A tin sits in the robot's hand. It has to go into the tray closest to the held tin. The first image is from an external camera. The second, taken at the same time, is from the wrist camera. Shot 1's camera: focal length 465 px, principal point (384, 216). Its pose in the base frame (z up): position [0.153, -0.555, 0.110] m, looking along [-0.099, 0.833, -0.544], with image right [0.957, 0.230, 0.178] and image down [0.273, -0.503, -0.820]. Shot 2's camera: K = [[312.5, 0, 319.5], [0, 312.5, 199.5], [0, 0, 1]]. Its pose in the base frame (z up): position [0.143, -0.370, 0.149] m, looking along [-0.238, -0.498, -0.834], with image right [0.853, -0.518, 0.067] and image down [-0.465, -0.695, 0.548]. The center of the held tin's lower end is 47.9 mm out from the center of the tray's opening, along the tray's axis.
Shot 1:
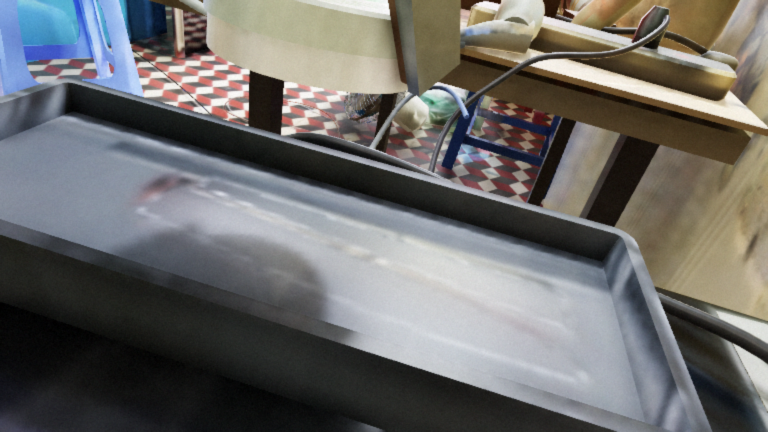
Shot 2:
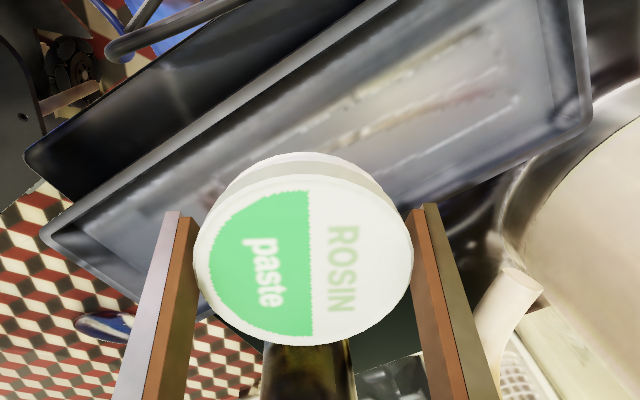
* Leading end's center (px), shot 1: (315, 59)
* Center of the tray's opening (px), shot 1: (284, 205)
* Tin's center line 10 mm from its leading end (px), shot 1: (320, 22)
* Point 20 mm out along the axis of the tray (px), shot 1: (288, 151)
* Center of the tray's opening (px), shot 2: (302, 182)
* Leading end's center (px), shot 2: (305, 237)
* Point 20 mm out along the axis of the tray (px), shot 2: (303, 206)
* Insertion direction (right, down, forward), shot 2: [-0.07, -0.55, 0.83]
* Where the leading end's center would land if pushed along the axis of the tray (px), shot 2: (302, 168)
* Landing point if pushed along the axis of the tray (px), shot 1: (301, 200)

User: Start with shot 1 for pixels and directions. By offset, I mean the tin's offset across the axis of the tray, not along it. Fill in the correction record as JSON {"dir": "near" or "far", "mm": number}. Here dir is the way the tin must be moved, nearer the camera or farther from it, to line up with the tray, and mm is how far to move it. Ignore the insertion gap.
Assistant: {"dir": "near", "mm": 4.5}

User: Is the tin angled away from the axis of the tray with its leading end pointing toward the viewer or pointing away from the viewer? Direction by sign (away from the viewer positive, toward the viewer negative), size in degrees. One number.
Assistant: -4

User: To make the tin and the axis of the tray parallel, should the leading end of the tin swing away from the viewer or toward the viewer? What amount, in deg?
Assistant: 4° away

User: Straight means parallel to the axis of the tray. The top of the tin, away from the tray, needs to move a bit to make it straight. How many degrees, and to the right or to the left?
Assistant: 3° to the left

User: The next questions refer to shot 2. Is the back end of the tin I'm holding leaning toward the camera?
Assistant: Yes.

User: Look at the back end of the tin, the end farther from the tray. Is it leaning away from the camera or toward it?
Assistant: Toward it
